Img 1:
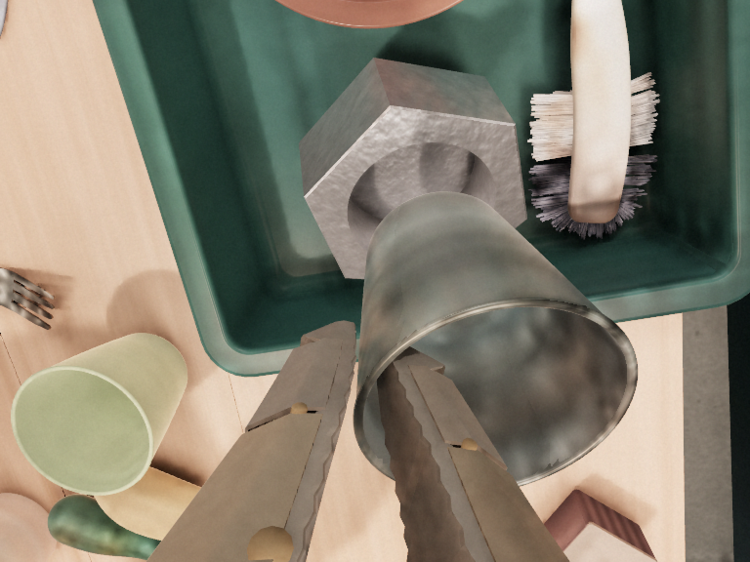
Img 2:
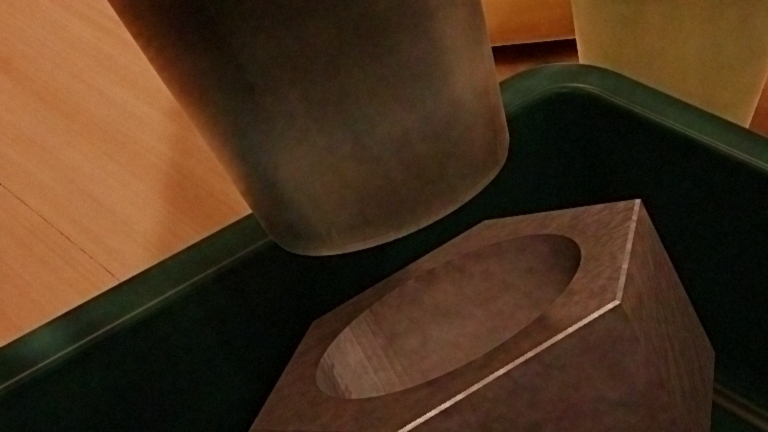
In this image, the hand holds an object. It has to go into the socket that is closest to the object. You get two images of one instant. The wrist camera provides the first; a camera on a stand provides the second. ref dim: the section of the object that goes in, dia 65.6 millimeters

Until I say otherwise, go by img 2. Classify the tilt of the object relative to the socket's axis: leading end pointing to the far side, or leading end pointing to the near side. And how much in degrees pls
Far side, 7 degrees
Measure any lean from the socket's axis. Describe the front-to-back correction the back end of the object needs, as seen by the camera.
Leaning away from the camera
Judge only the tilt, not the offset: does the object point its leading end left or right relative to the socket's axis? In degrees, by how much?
Left, 5 degrees
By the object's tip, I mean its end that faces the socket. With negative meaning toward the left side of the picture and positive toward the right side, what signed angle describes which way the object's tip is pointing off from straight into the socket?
-5°
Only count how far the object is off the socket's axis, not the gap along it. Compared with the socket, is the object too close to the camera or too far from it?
Too close
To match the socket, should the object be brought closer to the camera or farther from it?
Farther
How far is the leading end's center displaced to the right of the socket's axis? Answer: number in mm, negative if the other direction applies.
2.0
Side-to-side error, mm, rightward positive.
2.0 mm
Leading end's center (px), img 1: (436, 252)
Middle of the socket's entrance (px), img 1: (422, 209)
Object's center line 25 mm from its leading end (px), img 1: (450, 290)
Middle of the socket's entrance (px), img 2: (446, 312)
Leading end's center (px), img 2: (391, 191)
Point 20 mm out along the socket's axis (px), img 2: (405, 236)
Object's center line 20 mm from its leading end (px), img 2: (356, 111)
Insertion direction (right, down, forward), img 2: [0.46, 0.85, 0.27]
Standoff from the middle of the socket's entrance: 31.3 mm
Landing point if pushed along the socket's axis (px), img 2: (455, 311)
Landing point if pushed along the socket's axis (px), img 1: (420, 204)
